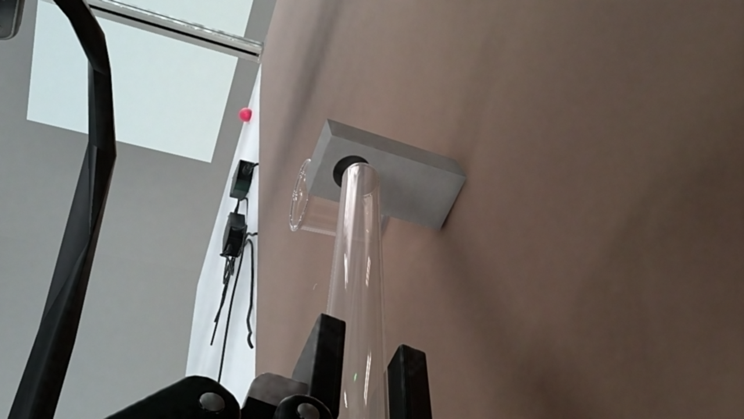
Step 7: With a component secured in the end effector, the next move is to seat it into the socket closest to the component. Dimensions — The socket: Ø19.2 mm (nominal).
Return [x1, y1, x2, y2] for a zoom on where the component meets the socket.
[290, 130, 440, 280]
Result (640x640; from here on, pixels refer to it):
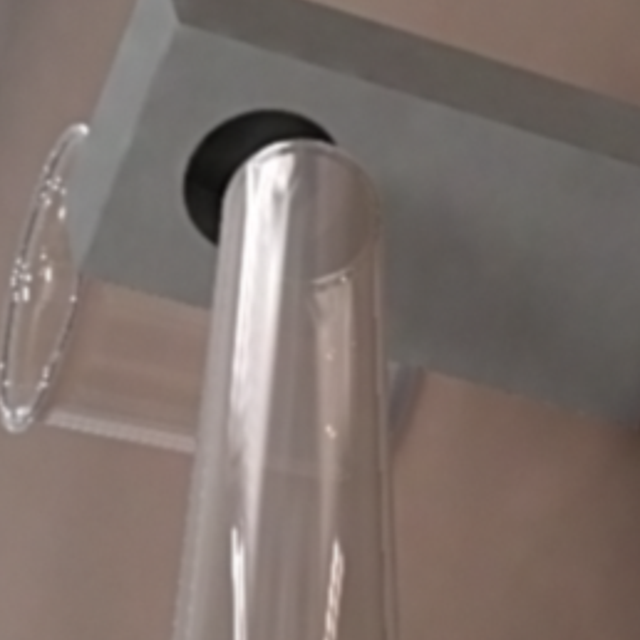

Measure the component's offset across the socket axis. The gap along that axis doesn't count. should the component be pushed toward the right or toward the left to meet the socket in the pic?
toward the left

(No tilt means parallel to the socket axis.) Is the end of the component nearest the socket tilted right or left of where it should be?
right

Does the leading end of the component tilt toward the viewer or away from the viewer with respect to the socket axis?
away
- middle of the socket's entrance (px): (264,184)
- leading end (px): (302,214)
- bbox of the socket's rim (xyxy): [182, 109, 346, 257]
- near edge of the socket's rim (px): (240,113)
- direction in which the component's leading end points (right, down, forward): [0.00, -0.39, 0.92]
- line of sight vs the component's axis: 20°
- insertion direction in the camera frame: [-0.17, -0.49, 0.86]
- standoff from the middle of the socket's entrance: 8.8 mm
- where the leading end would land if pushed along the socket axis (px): (290,180)
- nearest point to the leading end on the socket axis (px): (275,218)
